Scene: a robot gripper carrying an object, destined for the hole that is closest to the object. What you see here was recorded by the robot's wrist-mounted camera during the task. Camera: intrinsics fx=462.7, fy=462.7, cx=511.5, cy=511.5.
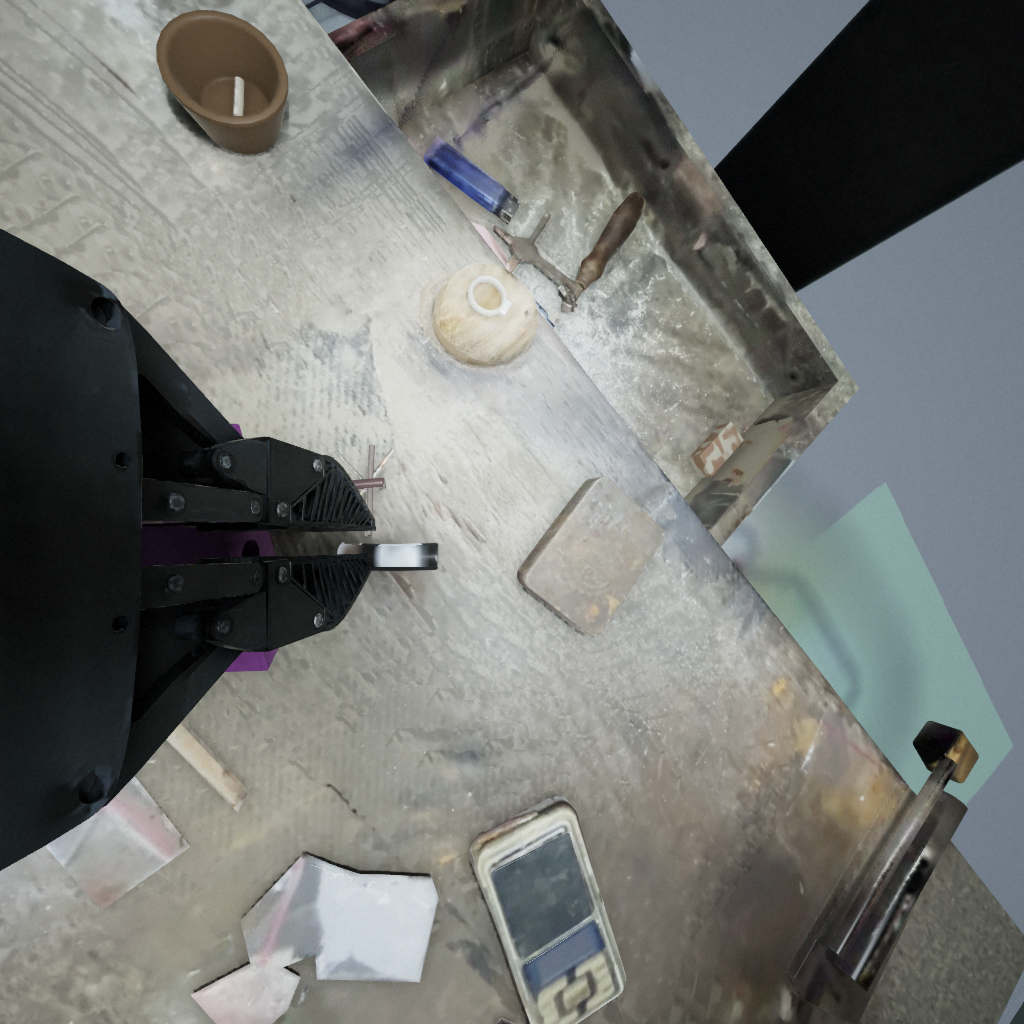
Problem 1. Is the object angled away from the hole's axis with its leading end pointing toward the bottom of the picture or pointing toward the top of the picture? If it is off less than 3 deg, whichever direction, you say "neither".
neither
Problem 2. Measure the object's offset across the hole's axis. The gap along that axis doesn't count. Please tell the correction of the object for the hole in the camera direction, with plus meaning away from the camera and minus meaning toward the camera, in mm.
-6 mm
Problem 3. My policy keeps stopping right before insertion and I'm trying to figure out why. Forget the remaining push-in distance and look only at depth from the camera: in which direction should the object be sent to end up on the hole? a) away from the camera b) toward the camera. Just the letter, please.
b
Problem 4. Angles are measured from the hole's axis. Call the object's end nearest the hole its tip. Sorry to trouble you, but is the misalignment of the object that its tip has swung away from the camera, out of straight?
Yes
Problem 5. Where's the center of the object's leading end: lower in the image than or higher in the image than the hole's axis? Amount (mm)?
0 mm
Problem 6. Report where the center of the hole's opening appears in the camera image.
(251, 556)
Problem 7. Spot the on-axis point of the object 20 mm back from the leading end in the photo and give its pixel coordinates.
(389, 556)
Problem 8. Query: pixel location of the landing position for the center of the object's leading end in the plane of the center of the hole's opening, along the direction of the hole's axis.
(257, 556)
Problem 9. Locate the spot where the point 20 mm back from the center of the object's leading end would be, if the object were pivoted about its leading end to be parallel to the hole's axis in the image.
(389, 555)
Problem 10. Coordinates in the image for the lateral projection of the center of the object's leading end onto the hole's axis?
(335, 555)
